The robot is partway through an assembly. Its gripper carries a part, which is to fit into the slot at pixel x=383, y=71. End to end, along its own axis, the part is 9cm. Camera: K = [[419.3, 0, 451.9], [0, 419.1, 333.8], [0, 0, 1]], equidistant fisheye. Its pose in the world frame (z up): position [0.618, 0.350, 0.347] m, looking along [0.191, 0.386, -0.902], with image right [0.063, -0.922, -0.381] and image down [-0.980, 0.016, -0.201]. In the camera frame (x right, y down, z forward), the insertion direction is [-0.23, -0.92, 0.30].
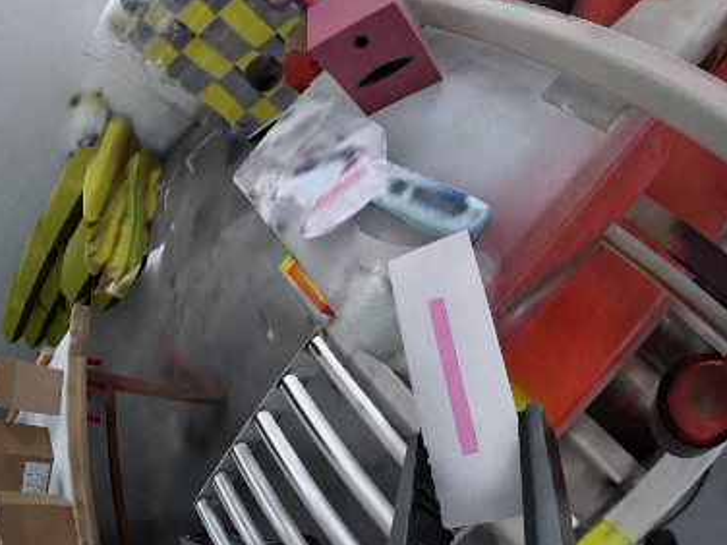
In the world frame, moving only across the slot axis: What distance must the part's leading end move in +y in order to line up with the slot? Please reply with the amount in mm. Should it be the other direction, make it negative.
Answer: +3
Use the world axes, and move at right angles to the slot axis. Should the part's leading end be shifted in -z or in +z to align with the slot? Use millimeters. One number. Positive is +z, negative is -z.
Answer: -9
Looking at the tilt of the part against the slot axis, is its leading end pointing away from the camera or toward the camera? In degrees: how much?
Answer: Toward, 1°
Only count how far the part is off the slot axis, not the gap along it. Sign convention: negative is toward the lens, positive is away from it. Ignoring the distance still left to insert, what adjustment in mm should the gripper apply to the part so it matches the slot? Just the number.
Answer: 9
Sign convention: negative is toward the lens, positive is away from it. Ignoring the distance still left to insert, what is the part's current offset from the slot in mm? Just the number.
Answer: -9
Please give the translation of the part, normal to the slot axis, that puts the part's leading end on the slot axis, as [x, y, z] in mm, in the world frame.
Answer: [-1.0, 2.9, -8.7]
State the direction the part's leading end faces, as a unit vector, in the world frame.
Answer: [0.95, 0.30, 0.01]
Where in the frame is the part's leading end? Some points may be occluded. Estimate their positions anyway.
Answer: [426, 245]
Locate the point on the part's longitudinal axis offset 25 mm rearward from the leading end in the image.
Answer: [441, 313]
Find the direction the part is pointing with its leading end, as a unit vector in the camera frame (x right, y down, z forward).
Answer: [-0.22, -0.93, 0.29]
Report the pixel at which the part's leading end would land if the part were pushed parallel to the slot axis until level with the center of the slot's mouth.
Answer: [380, 57]
